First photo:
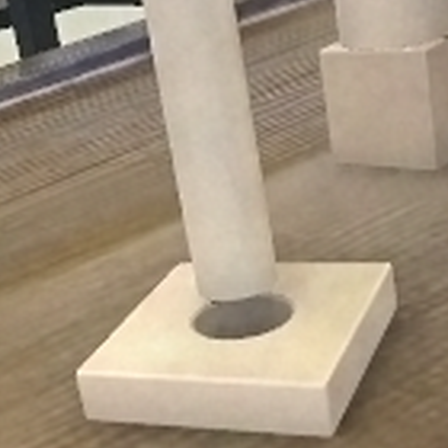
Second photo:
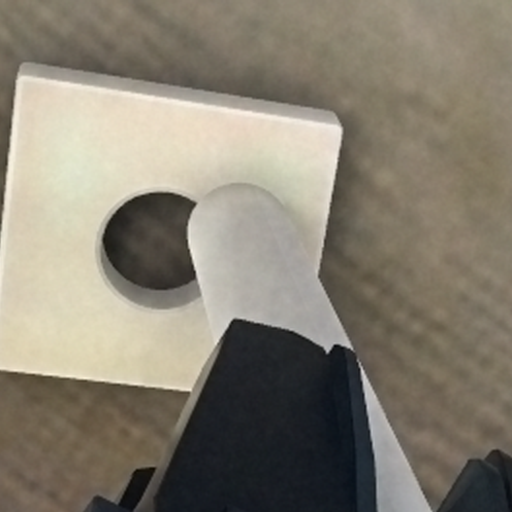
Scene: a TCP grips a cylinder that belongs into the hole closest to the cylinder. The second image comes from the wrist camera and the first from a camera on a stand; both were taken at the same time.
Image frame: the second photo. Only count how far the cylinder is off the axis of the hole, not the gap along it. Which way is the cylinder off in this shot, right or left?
It's off to the right.

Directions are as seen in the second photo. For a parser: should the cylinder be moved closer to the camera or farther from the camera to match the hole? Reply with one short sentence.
It should be moved farther from the camera.
